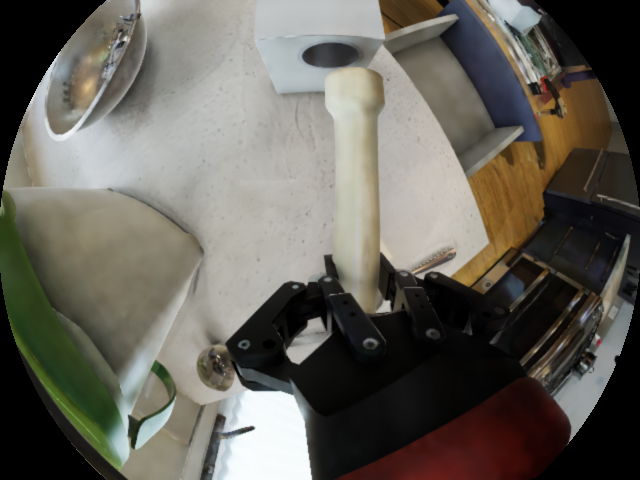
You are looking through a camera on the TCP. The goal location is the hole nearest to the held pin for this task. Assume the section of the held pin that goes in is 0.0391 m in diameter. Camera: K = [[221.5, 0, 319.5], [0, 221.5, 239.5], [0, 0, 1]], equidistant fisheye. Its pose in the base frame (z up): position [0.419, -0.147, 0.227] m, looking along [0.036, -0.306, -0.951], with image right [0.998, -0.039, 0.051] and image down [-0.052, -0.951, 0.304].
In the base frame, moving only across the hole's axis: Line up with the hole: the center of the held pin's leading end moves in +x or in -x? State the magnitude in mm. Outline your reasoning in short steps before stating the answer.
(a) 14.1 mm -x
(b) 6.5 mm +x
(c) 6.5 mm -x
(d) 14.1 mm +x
Move right ≈ -14.7 mm, along [0.99, 0.00, 0.17]
Move away from the camera ≈ 2.7 mm, along [0.17, 0.00, -0.99]
x: -14.7 × 0.99 + 2.7 × 0.17 = -14.1 mm
Answer: a
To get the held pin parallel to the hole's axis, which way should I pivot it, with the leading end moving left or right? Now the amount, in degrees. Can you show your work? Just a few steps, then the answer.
Leading end at [353, 77]
50 mm back along its center line: [356, 147]
If it were straight, that would be at [357, 147]
The difference has a component of 0.8 px left
At about 1.54 px/mm, that's 0.8 / 1.54 = 0.5 mm
Its back end leans asin(0.5 / 50) = 1° that way, so its leading end points right
Answer: left, 1 degree
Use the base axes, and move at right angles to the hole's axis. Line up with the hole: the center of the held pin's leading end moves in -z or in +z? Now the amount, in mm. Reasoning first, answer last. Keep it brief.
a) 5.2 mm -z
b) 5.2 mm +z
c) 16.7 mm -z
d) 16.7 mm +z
Move right ≈ -14.7 mm, along [0.99, 0.00, 0.17]
Move away from the camera ≈ 2.7 mm, along [0.17, 0.00, -0.99]
z: -14.7 × 0.17 + 2.7 × -0.99 = -5.2 mm
Answer: a
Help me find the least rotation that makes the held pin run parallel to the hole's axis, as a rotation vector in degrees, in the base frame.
[0, 0, 1]
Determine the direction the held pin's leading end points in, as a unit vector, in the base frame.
[0.01, 1.00, 0.00]
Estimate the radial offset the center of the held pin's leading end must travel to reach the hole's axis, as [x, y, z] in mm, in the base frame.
[-14.1, 0.0, -5.1]
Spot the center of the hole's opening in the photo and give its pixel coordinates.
[330, 56]
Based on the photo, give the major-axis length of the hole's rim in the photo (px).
57 px
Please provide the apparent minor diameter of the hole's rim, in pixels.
25 px
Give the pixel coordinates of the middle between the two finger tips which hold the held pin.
[352, 265]
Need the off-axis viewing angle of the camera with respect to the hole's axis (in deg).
60 degrees
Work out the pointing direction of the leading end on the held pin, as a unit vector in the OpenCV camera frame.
[-0.03, -0.95, -0.30]
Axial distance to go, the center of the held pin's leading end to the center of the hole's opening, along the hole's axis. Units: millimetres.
19.8 mm
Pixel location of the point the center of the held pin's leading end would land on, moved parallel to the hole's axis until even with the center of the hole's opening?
[351, 53]
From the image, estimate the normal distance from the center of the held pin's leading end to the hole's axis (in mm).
15.0 mm
